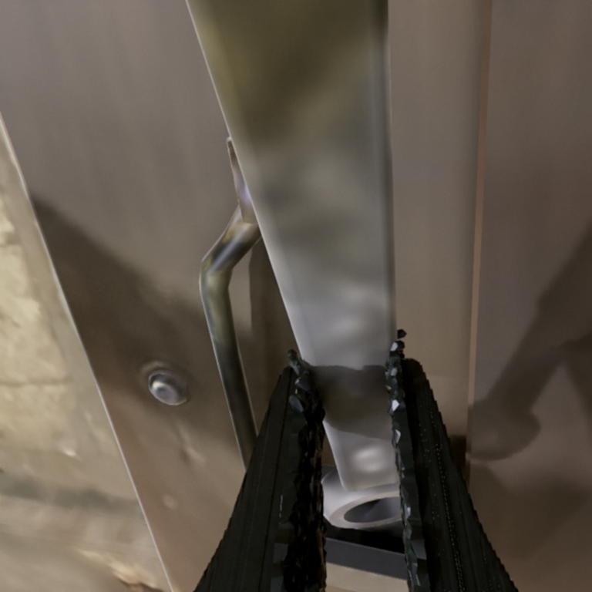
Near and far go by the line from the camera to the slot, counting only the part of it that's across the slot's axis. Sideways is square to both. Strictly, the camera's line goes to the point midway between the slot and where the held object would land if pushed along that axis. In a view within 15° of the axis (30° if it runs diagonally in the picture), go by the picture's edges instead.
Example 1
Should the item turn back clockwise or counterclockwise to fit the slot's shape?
clockwise
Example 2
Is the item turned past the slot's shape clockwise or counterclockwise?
counterclockwise
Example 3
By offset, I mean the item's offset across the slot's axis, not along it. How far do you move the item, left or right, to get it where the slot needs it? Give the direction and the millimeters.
5 mm left
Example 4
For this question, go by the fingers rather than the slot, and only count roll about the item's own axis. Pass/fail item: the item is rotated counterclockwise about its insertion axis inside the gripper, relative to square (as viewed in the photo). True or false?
True
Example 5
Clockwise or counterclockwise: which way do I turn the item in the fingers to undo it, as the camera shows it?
clockwise
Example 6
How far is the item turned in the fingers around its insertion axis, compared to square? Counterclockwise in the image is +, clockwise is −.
11°
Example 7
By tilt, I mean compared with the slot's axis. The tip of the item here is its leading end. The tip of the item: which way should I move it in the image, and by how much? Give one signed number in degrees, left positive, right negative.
-3°
